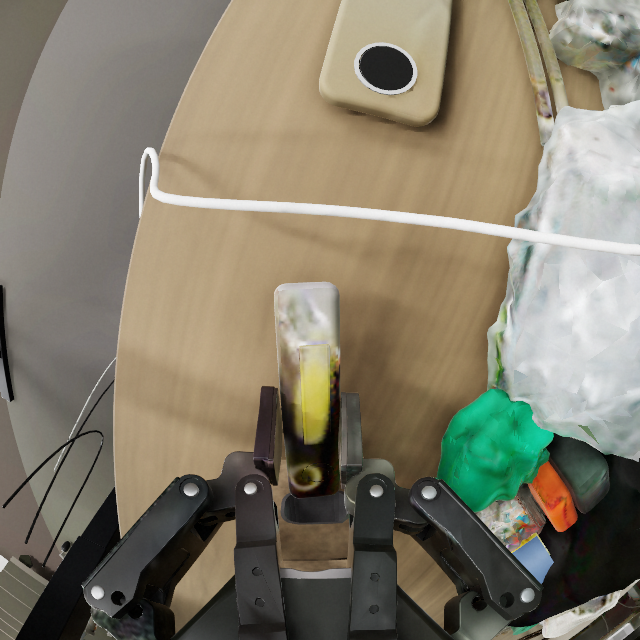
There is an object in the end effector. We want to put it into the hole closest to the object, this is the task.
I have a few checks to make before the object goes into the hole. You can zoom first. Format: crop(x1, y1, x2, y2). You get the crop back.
crop(220, 300, 480, 560)
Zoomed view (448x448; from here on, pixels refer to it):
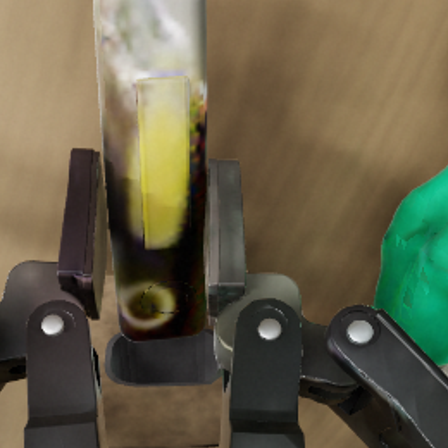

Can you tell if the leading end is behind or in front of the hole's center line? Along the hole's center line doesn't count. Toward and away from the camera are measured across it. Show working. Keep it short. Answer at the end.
Leading end at [162, 329], hole at [165, 356]
Gap along the axis ≈ 2.3 mm
Pushed straight in, it lands at [162, 334]
Its miss has a component of 21.9 px away from the viewer
Scale that way ≈ 2.38 px/mm
Offset = 21.9 / 2.38 = 9.2 mm
=> behind

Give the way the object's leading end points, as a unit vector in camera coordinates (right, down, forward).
[0.02, 0.97, 0.23]

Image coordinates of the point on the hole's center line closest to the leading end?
[165, 351]
